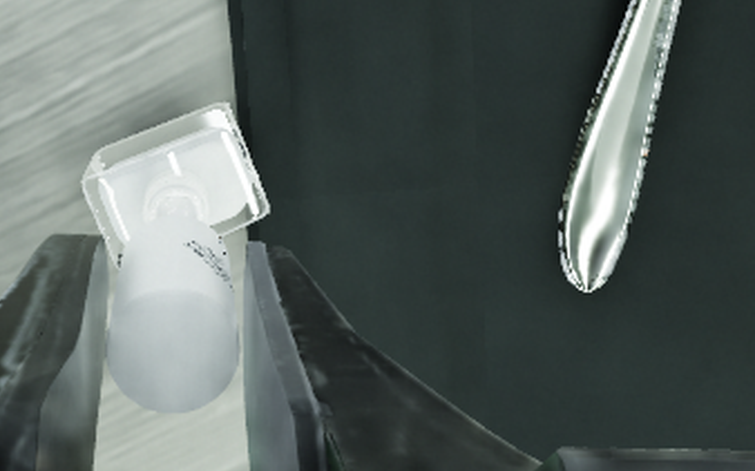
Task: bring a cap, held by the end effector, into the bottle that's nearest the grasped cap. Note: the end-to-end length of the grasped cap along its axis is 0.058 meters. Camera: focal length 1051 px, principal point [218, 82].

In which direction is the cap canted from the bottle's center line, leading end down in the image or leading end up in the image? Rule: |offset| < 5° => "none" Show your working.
Leading end at [176, 215]
50 mm back along its center line: [173, 327]
If it were straight, that would be at [178, 318]
The difference has a component of 9.7 px down in the image
At about 7.79 px/mm, that's 9.7 / 7.79 = 1.2 mm
Its tail end leans asin(1.2 / 50) = 1° that way, so its leading end points up in the image
Answer: none

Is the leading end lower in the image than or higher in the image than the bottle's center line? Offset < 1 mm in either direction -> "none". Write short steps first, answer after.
Leading end at [176, 215], bottle at [176, 215]
Gap along the axis ≈ 7.2 mm
Pushed straight in, it lands at [176, 204]
Its miss has a component of 11.0 px up in the image
Scale that way ≈ 5.5 px/mm
Offset = 11.0 / 5.5 = 2.0 mm
Answer: higher

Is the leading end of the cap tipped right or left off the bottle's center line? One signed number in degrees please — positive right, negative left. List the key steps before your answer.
Leading end at [176, 215]
50 mm back along its center line: [173, 327]
If it were straight, that would be at [178, 318]
The difference has a component of 5.2 px left
At about 8.11 px/mm, that's 5.2 / 8.11 = 0.6 mm
Its tail end leans asin(0.6 / 50) = 1° that way, so its leading end points right
Answer: 1
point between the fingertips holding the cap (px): [174, 222]
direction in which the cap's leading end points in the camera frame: [-0.03, -0.15, 0.99]
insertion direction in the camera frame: [-0.05, -0.13, 0.99]
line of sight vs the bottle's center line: 15°
